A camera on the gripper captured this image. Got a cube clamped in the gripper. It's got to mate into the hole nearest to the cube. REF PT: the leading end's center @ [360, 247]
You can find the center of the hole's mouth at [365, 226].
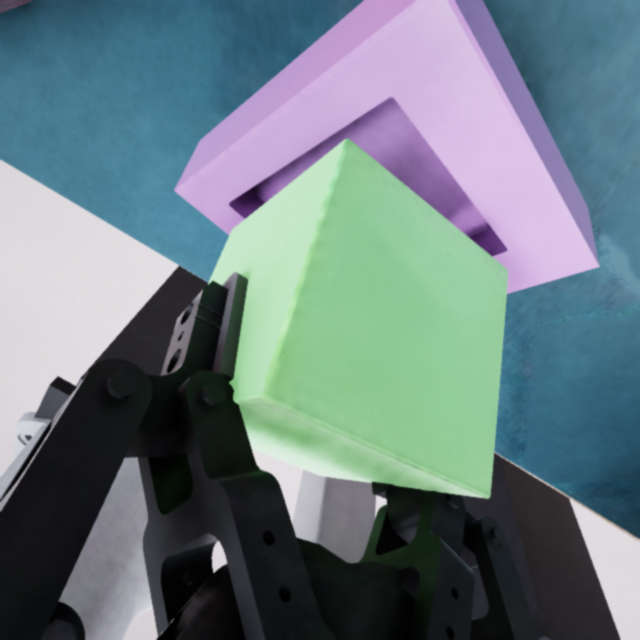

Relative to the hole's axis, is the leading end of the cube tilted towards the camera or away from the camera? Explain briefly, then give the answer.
If it were straight, the cube would be seen about 47° from end-on
It's seen about 56° from end-on
Its rear end leans 56 - 47 = 9° away from the camera, so its leading end points towards the camera
Final answer: towards
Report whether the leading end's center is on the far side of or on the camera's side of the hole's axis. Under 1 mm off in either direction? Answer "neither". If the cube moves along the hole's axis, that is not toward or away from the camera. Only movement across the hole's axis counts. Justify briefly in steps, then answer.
Leading end at [360, 247], hole at [365, 226]
Gap along the axis ≈ 10.1 mm
Pushed straight in, it lands at [363, 226]
Its miss has a component of 0.2 px towards the camera
Scale that way ≈ 2.05 px/mm
Offset = 0.2 / 2.05 = 0.1 mm
Final answer: neither
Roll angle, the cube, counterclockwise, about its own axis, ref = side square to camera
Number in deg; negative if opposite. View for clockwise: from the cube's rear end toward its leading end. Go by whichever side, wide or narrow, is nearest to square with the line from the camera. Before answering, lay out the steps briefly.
Across its leading end, its midline runs from [279, 189] to [427, 295]
Square to the camera, that would run from [265, 219] to [456, 275]
So it's rolled about 32° clockwise
Final answer: -32
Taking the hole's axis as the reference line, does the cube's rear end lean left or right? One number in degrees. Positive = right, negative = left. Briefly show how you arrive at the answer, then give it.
Leading end at [360, 247]
50 mm back along its center line: [319, 383]
If it were straight, that would be at [337, 377]
The difference has a component of 16.4 px left
At about 3.44 px/mm, that's 16.4 / 3.44 = 4.8 mm
Its rear end leans asin(4.8 / 50) = 6° that way, so its leading end points right
Final answer: -6
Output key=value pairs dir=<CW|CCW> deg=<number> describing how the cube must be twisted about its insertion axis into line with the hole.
dir=CW deg=10
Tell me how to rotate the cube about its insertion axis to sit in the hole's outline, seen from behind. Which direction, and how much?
Clockwise, 10 degrees
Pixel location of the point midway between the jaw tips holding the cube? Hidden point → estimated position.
[318, 348]
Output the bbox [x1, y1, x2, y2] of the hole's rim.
[227, 92, 508, 307]
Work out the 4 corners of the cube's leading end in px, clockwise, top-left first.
[231, 228], [349, 133], [509, 269], [366, 313]
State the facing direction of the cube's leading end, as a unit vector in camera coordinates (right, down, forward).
[0.28, -0.87, 0.41]
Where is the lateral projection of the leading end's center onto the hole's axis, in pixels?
[361, 247]
